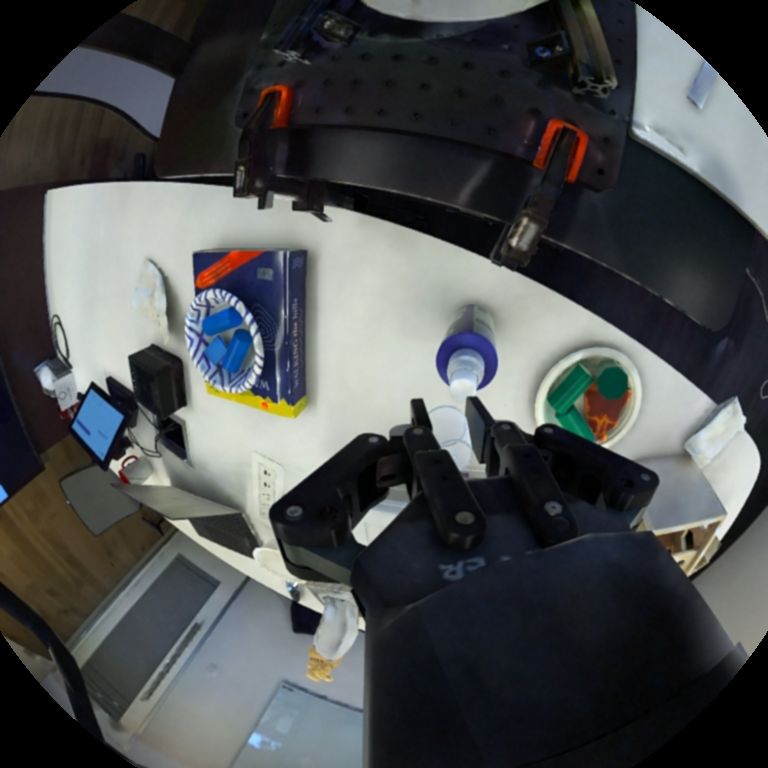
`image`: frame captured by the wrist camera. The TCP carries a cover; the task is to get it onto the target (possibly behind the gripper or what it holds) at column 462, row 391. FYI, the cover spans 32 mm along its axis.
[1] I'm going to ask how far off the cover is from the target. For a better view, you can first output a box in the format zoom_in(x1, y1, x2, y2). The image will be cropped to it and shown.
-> zoom_in(370, 350, 510, 490)
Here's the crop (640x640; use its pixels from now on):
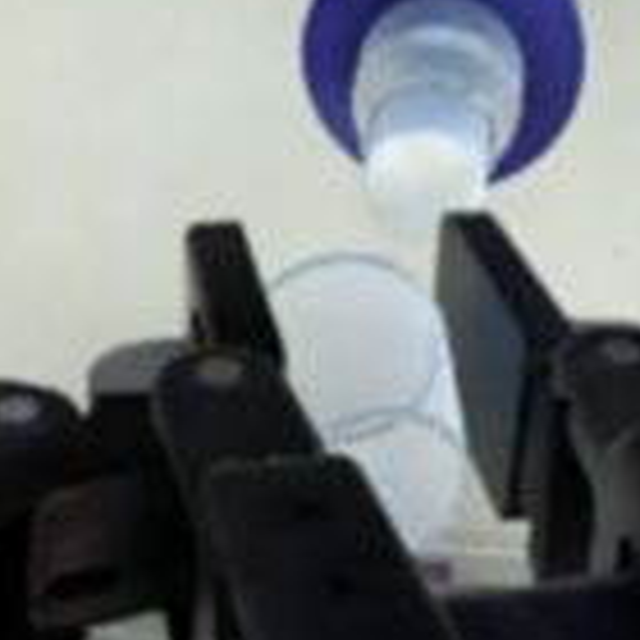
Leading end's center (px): [339, 350]
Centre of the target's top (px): [422, 189]
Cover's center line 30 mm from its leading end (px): [380, 482]
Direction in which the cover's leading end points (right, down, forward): [0.03, -0.33, 0.94]
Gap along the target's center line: 36 mm
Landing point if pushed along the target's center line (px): [372, 217]
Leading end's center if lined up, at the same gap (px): [399, 320]
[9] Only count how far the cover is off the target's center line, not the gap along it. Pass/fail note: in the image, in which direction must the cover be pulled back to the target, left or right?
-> Right
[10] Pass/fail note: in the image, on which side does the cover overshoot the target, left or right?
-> Left
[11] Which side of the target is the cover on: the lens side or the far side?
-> the far side
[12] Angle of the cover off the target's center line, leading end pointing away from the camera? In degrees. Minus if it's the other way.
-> 7
